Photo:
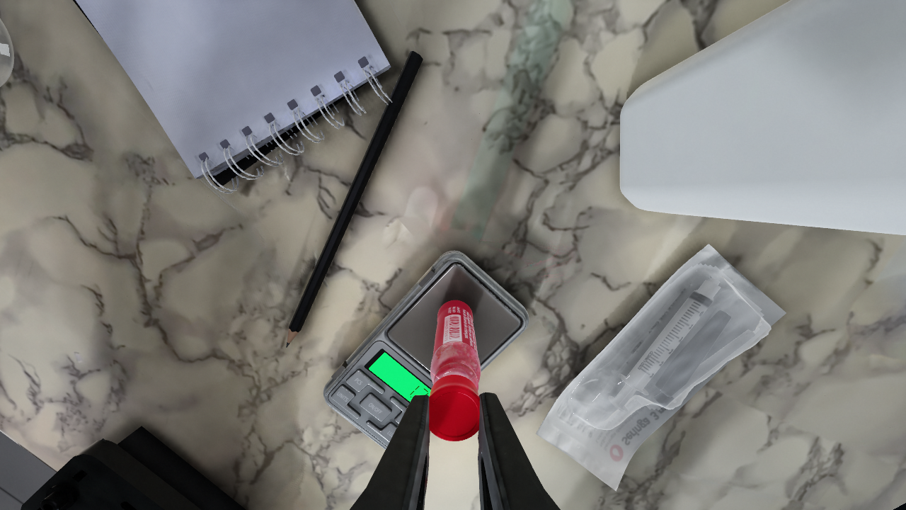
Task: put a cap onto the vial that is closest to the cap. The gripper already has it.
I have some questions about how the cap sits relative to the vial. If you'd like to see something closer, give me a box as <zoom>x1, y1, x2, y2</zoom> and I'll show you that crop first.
<zoom>410, 340, 510, 440</zoom>
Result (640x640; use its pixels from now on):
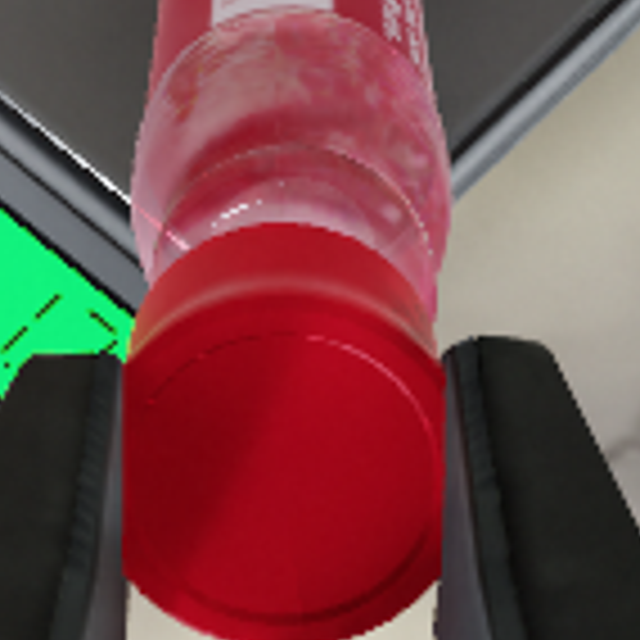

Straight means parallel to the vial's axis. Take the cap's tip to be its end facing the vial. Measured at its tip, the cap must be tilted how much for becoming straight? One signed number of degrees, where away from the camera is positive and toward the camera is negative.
-4°

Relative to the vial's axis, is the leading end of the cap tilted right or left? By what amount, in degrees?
0 degrees

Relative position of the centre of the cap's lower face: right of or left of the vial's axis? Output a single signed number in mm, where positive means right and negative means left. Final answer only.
-1

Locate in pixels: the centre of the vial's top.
(292, 310)

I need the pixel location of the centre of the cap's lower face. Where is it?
(282, 363)

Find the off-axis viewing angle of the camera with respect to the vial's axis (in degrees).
36

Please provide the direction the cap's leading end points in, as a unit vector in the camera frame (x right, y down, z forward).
[0.00, -0.15, 0.99]

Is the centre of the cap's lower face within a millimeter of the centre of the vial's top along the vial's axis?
no

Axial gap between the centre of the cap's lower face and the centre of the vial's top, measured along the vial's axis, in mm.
4 mm

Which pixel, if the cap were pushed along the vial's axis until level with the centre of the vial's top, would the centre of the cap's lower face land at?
(282, 315)

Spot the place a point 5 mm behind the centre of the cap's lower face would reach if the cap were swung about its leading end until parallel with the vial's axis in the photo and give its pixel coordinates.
(282, 432)
